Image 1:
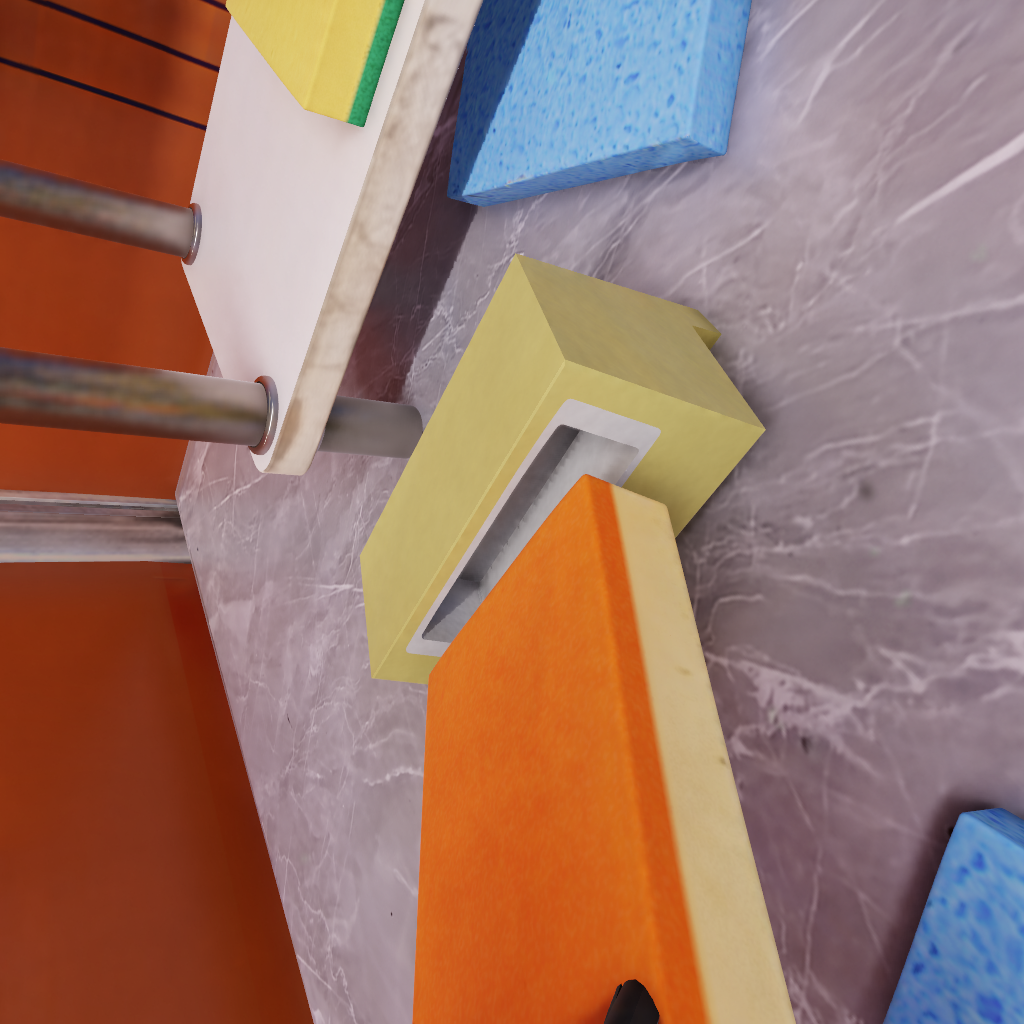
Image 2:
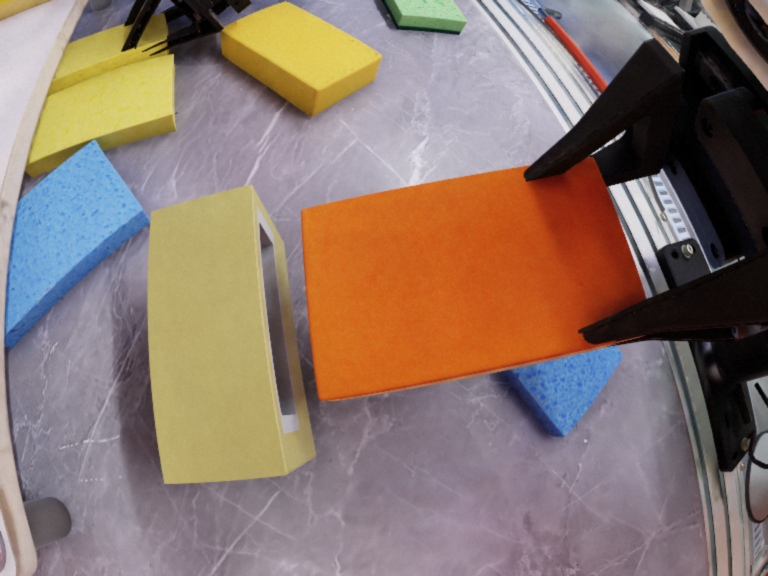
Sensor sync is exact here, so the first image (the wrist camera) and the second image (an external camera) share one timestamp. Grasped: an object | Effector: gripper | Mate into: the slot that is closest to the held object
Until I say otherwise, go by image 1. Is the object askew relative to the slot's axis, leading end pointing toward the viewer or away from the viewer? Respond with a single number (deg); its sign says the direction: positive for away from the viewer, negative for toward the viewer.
3

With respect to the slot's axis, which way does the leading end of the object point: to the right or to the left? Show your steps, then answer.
Leading end at x=536, y=594
50 mm back along its center line: x=555, y=819
If it were straight, that would be at x=603, y=816
The difference has a component of 46.4 px to the left
At about 5.88 px/mm, that's 46.4 / 5.88 = 7.9 mm
Its rear end leans asin(7.9 / 50) = 9° that way, so its leading end points to the right
Final answer: right

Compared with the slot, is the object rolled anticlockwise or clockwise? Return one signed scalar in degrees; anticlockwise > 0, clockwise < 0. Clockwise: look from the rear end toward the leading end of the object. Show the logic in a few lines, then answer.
Across its leading end, its midline runs from x=494, y=580 to x=576, y=607
Matched to the slot, that would run from x=494, y=581 to x=576, y=607
So it's rolled about 1° clockwise
Final answer: -1

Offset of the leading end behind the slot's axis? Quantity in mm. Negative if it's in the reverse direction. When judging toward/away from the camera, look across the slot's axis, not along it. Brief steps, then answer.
Image 1: leading end at x=536, y=594, slot at x=521, y=551
Image 2: leading end at x=313, y=304, slot at x=275, y=318
Let g be the gap along the axis, d the offset away from image 1's camera, and s the offset to the right in image 1
s ≈ 0.4 mm
In image 1 it looks 9.9 mm out along the axis: 0.75 g + 0.66 d = 9.9
In image 2 it looks -2.3 mm across the axis (down is positive): 0.92 d - 0.39 s = -2.3
Solving: g = 15.3 mm, d = -2.3 mm
Final answer: -2.3
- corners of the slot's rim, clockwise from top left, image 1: x=555, y=422, x=642, y=448, x=495, y=649, x=418, y=638
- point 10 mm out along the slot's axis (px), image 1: x=531, y=583
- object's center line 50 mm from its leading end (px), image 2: x=451, y=279
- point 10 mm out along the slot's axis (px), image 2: x=301, y=313
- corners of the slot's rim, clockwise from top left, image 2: x=258, y=220, x=273, y=244, x=296, y=414, x=281, y=415
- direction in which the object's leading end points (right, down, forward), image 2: [-0.98, 0.18, 0.11]
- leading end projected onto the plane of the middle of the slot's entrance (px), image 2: x=273, y=312
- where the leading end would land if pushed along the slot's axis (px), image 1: x=521, y=544

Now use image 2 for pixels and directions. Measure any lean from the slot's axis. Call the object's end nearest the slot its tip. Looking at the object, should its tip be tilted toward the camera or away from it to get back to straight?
toward
